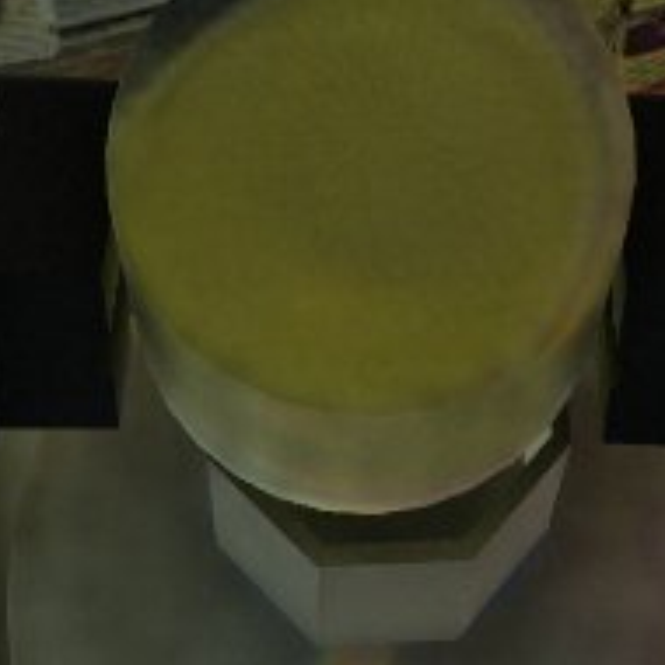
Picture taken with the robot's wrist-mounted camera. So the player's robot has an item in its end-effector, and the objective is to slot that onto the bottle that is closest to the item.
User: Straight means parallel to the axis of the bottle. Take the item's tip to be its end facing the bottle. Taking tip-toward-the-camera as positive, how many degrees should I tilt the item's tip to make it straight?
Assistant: 3 degrees

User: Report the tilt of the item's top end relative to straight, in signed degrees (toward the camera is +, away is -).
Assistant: +3°

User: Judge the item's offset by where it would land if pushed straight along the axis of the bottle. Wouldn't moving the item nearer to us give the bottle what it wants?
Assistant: Yes

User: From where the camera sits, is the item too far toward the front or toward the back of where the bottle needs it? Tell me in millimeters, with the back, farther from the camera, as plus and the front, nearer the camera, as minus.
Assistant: +4.8 mm
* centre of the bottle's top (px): (386, 374)
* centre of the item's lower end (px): (367, 269)
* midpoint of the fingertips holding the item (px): (372, 123)
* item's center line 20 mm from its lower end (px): (370, 162)
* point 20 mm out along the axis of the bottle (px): (394, 264)
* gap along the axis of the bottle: 7.2 mm
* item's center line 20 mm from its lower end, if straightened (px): (373, 145)
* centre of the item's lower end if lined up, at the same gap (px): (389, 337)
